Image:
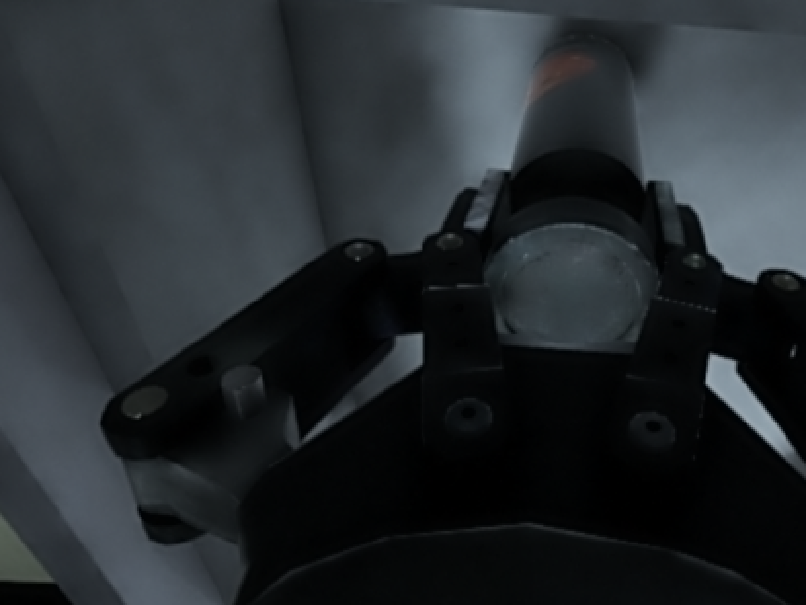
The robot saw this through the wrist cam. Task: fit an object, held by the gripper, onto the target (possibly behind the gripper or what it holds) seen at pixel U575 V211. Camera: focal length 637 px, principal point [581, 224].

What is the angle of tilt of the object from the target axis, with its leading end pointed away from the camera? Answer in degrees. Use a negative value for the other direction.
4
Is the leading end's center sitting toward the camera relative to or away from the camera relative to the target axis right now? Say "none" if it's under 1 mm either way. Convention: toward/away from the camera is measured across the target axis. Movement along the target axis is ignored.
toward
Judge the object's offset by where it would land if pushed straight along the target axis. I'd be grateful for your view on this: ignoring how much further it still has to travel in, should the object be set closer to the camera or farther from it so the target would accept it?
farther
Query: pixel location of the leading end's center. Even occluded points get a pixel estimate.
[571, 269]
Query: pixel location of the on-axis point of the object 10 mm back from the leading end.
[569, 295]
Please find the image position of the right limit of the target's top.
[648, 214]
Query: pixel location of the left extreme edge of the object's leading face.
[486, 266]
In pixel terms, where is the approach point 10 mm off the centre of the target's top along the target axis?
[574, 232]
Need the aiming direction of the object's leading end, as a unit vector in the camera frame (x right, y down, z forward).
[0.01, -0.52, 0.85]
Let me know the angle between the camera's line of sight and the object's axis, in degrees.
36 degrees
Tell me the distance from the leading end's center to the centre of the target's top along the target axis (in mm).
28.2 mm
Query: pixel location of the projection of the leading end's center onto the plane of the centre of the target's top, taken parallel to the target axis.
[573, 205]
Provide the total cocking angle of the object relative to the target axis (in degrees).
4 degrees
